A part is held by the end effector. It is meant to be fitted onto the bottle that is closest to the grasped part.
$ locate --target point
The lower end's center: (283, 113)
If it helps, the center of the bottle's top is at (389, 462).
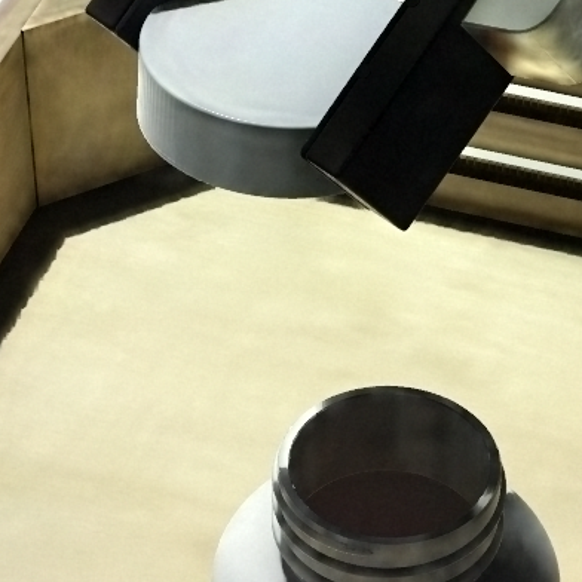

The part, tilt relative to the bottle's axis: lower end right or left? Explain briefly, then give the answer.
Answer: Lower end at (283, 113)
10 mm back along its center line: (286, 52)
If it were straight, that would be at (282, 54)
The difference has a component of 3.5 px right
At about 7.45 px/mm, that's 3.5 / 7.45 = 0.5 mm
Its top leans asin(0.5 / 10) = 3° that way, so its lower end points left
=> left
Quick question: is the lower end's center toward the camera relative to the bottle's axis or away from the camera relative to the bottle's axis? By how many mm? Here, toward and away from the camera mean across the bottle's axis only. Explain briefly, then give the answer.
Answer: Lower end at (283, 113), bottle at (389, 462)
Gap along the axis ≈ 68.2 mm
Pushed straight on, it lands at (286, 462)
Its miss has a component of 0.9 px toward the camera
Scale that way ≈ 4.66 px/mm
Offset = 0.9 / 4.66 = 0.2 mm
=> toward, 0.2 mm
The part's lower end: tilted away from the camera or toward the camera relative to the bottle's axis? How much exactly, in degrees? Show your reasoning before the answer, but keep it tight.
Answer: If it were straight, the part would be seen about 52° from end-on
It's seen about 56° from end-on
Its top leans 56 - 52 = 4° away from the camera, so its lower end points toward the camera
=> toward, 4°
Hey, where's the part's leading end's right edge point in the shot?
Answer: (428, 121)
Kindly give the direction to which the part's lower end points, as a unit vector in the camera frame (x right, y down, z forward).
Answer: [-0.07, 0.79, 0.61]
